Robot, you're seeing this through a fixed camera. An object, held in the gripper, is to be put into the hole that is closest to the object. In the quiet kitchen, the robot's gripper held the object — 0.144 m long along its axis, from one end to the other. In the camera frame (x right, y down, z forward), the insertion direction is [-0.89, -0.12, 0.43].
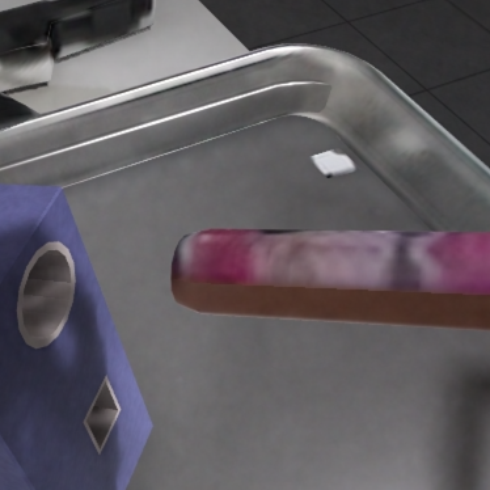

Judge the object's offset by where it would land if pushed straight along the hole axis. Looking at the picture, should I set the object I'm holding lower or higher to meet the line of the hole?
lower

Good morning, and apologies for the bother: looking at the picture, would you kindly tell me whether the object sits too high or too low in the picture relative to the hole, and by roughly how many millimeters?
Too high, by 7.1 mm

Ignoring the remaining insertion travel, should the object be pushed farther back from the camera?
No.

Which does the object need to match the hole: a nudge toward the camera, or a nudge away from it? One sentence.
It needs a nudge toward the camera.

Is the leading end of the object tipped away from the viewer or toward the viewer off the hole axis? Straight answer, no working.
Toward

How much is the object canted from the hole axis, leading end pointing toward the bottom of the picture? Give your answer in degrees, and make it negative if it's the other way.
+3.0

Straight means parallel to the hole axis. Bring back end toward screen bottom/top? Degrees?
Toward screen bottom, 3.0°
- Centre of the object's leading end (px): (181, 270)
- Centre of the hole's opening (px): (47, 294)
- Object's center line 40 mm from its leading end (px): (419, 278)
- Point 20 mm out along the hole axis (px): (142, 305)
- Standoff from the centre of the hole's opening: 25.7 mm
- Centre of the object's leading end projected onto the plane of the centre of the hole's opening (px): (59, 259)
